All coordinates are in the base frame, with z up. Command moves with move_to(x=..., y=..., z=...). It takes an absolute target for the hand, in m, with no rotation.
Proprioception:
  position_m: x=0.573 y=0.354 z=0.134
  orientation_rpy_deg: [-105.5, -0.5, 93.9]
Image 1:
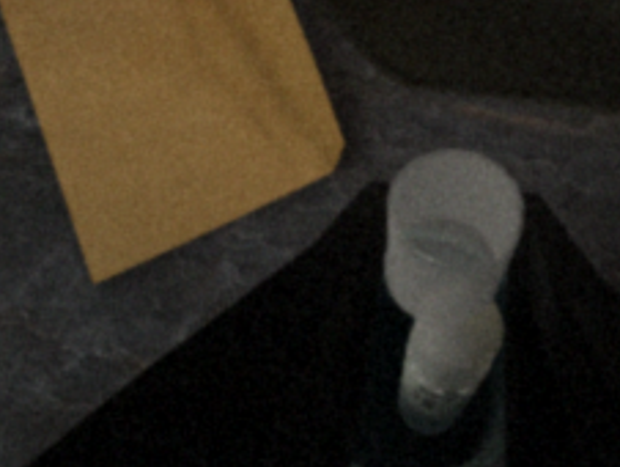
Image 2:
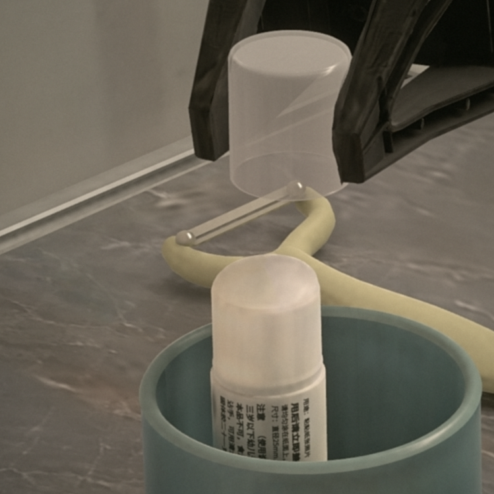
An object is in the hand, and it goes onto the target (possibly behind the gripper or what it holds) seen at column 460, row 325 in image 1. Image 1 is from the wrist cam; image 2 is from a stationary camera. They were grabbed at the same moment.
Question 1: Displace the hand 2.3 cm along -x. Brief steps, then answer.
Now at x=0.573 y=0.354 z=0.134
Move by x=-0.023 y=0.000 z=0.000
x: 0.573 - 0.023 = 0.550
y: 0.354 + 0.000 = 0.354
z: 0.134 + 0.000 = 0.134
So: move_to(x=0.550, y=0.354, z=0.134)
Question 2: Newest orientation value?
[-105.5, -0.5, 93.9]
